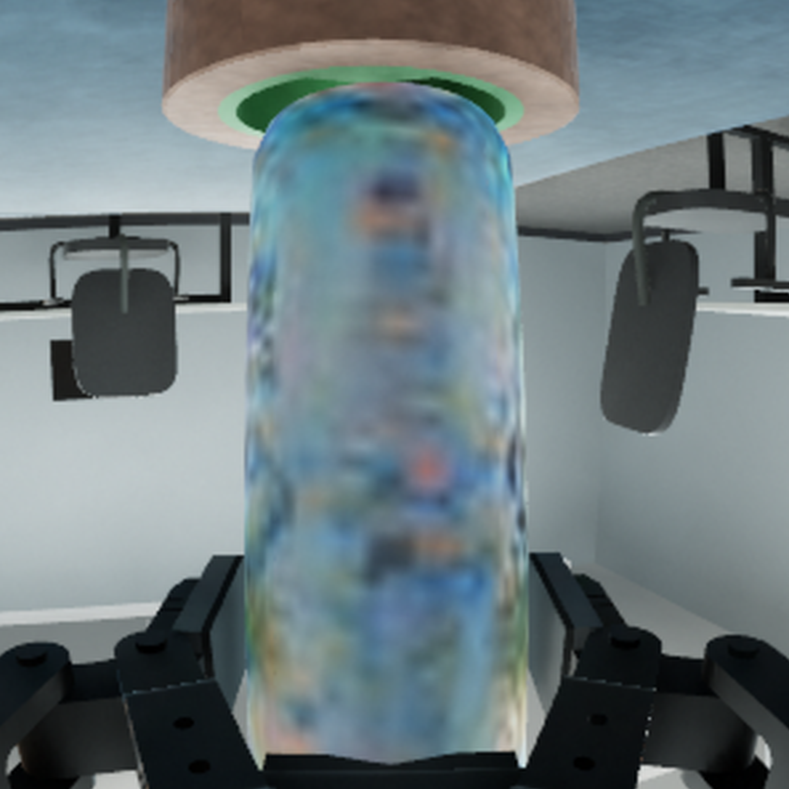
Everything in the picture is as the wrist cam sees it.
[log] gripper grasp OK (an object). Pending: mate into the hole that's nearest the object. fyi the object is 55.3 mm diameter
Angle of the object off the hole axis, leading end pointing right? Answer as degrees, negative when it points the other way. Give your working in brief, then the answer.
Leading end at (381, 141)
50 mm back along its center line: (384, 364)
If it were straight, that would be at (382, 368)
The difference has a component of 1.5 px right
At about 4.79 px/mm, that's 1.5 / 4.79 = 0.3 mm
Its back end leans asin(0.3 / 50) = 0° that way
So: 0
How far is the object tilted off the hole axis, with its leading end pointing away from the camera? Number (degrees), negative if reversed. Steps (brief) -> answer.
If it were straight, the object would be seen about 76° from end-on
It's seen about 62° from end-on
Its back end leans 76 - 62 = 14° towards the camera, so its leading end points away from the camera
So: 14
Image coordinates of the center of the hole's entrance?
(370, 114)
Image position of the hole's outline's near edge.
(369, 72)
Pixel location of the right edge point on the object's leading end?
(498, 143)
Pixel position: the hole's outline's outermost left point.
(238, 118)
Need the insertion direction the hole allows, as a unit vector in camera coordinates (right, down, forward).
[0.00, -0.99, -0.17]
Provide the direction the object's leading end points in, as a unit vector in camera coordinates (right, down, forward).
[-0.01, -1.00, 0.09]
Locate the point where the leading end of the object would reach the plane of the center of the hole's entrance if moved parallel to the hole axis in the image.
(381, 105)
